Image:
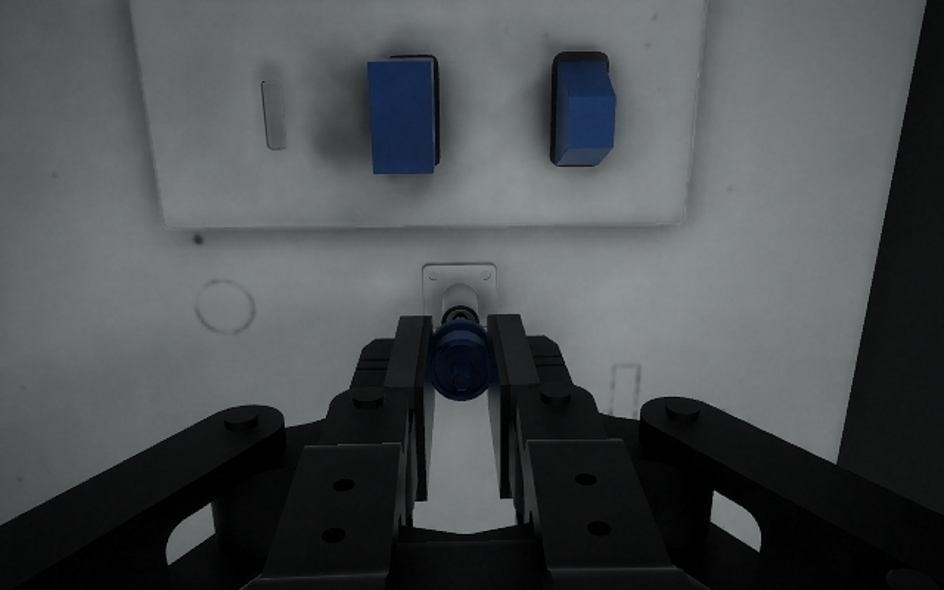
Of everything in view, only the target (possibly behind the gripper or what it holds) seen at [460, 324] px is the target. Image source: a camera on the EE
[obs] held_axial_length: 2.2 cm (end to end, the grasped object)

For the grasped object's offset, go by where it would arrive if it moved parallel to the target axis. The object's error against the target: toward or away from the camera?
Away

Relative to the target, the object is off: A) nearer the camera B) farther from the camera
B

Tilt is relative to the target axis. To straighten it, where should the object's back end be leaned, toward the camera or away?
It should be leaned away from the camera.

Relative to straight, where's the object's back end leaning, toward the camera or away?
It's leaning toward the camera.
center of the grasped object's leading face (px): [460, 349]
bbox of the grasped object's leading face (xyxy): [428, 318, 492, 380]
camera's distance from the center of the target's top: 16.3 cm
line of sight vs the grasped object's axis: 16 deg
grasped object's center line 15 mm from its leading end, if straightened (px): [461, 380]
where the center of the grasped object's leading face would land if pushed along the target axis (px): [460, 346]
